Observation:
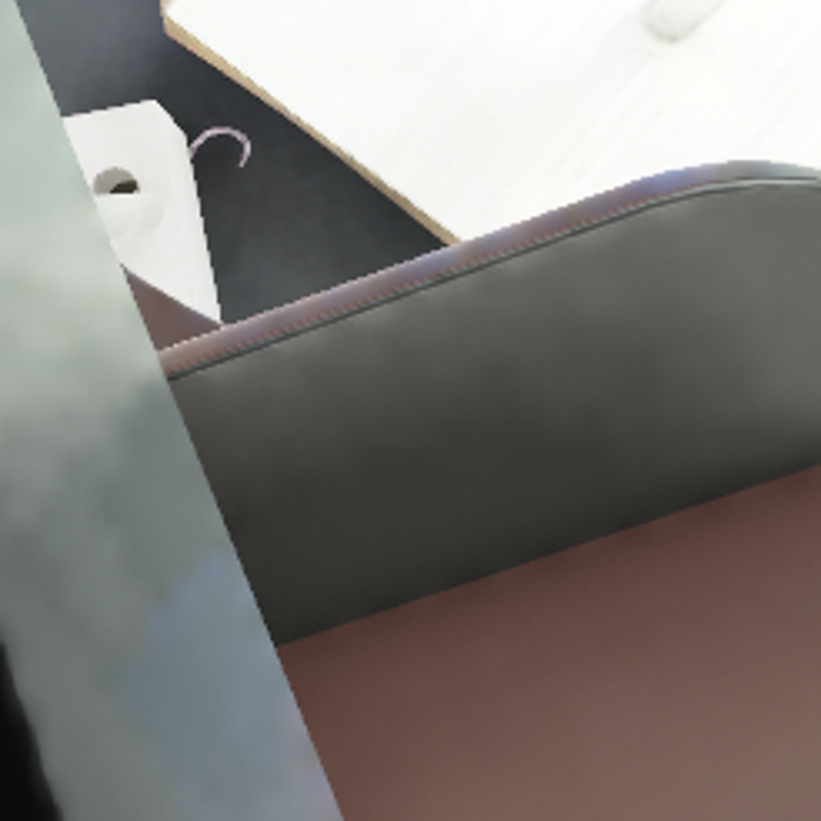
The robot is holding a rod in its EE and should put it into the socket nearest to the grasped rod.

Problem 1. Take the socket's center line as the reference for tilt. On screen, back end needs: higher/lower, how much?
Higher, 5.9°
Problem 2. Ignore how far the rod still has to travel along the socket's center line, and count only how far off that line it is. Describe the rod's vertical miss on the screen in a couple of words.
Too far down
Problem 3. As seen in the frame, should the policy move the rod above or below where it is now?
Above
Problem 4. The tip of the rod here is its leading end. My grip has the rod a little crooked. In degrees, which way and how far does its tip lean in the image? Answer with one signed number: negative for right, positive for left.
1.8°
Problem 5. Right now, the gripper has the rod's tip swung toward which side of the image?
Left
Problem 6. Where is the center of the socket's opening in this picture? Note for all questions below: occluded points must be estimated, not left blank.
(114, 192)
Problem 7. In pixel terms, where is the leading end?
(143, 212)
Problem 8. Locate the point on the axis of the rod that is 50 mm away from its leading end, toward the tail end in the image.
(109, 220)
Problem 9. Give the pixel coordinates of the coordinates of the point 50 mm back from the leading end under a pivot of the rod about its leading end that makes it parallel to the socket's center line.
(94, 173)
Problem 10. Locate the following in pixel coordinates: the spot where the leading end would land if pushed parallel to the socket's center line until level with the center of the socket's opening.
(143, 212)
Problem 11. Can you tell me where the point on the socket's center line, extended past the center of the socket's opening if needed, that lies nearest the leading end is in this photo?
(114, 192)
